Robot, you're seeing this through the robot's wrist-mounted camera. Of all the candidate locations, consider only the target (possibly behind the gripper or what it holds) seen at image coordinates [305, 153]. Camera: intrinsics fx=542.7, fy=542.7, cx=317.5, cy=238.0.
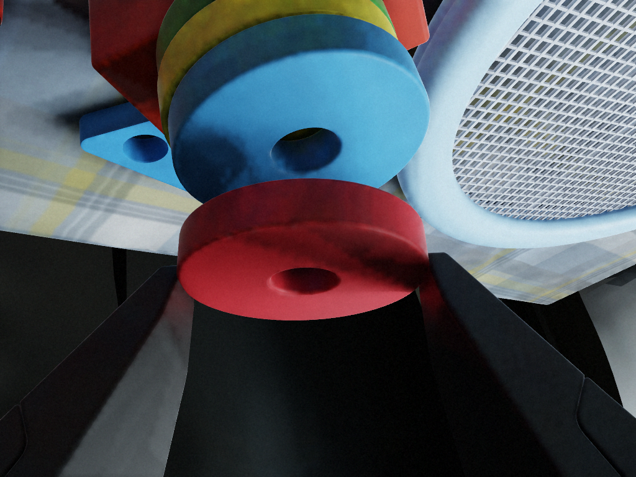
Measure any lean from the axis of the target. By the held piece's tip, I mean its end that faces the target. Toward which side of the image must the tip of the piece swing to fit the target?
Left

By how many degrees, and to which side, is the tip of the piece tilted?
11° to the right

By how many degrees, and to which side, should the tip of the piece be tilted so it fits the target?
11° to the left

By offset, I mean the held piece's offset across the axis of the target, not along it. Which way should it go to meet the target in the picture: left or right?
Right

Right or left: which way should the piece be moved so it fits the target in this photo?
right

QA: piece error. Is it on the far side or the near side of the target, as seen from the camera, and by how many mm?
Far side, 13 mm

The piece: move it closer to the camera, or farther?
Closer
